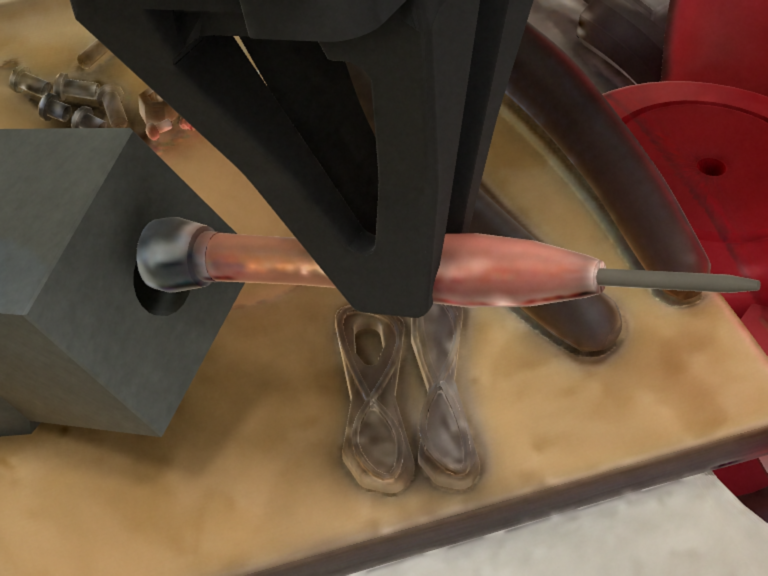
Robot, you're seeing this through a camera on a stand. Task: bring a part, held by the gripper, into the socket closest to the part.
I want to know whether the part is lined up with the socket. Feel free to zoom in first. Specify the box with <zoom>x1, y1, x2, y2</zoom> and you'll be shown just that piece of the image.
<zoom>30, 70, 370, 410</zoom>
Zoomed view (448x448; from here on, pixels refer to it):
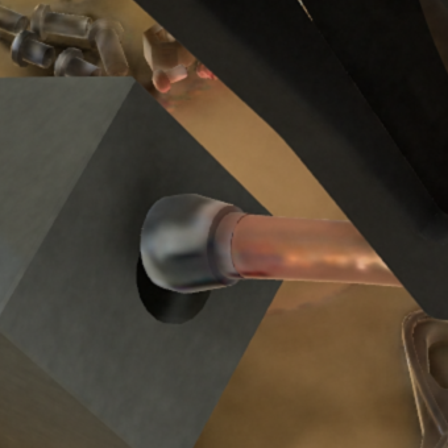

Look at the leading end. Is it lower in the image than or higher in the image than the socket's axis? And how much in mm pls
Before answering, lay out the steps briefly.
Leading end at (156, 241), socket at (175, 273)
Gap along the axis ≈ 3.7 mm
Pushed straight in, it lands at (139, 240)
Its miss has a component of 31.0 px up in the image
Scale that way ≈ 7.07 px/mm
Offset = 31.0 / 7.07 = 4.4 mm
Answer: Higher, 4.4 mm

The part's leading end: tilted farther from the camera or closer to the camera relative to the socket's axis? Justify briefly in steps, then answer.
Leading end at (156, 241)
30 mm back along its center line: (337, 251)
If it were straight, that would be at (303, 248)
The difference has a component of 39.2 px farther from the camera
At about 5.41 px/mm, that's 39.2 / 5.41 = 7.2 mm
Its back end leans asin(7.2 / 30) = 14° that way, so its leading end points closer to the camera
Answer: Closer

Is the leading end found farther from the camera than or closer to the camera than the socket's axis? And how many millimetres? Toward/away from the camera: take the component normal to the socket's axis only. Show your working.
Leading end at (156, 241), socket at (175, 273)
Gap along the axis ≈ 3.7 mm
Pushed straight in, it lands at (139, 240)
Its miss has a component of 37.3 px closer to the camera
Scale that way ≈ 5.39 px/mm
Offset = 37.3 / 5.39 = 6.9 mm
Answer: Closer, 6.9 mm

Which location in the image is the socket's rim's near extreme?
(135, 271)

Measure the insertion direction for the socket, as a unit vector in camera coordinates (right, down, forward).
[-0.72, -0.04, 0.69]

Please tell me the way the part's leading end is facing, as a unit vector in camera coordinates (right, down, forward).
[-0.86, -0.05, 0.50]
